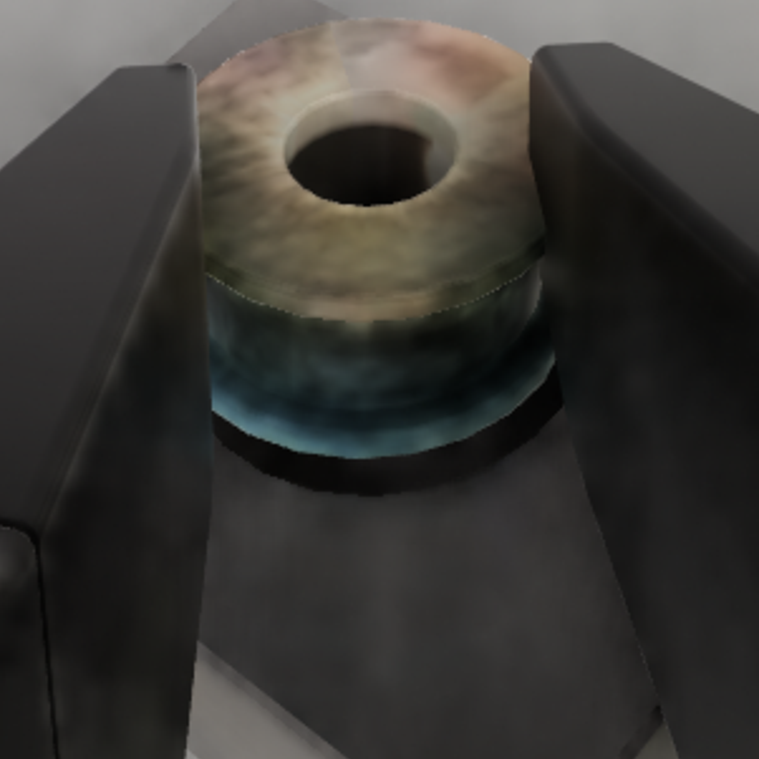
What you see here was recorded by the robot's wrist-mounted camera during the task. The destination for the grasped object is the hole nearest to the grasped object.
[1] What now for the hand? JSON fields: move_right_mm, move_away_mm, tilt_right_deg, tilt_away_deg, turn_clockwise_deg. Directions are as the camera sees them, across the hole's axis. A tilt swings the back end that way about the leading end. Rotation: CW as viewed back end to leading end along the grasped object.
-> {"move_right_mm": 0.8, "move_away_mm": 2.7, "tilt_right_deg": -6, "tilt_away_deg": -5, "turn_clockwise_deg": 0}
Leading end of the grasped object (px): (366, 303)
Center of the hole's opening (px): (384, 315)
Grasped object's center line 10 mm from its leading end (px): (357, 169)
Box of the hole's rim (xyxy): [178, 158, 598, 496]
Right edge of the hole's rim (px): (591, 269)
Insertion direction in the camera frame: [0.19, 0.73, 0.66]
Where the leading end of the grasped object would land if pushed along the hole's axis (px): (378, 355)
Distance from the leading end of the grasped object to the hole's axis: 3 mm
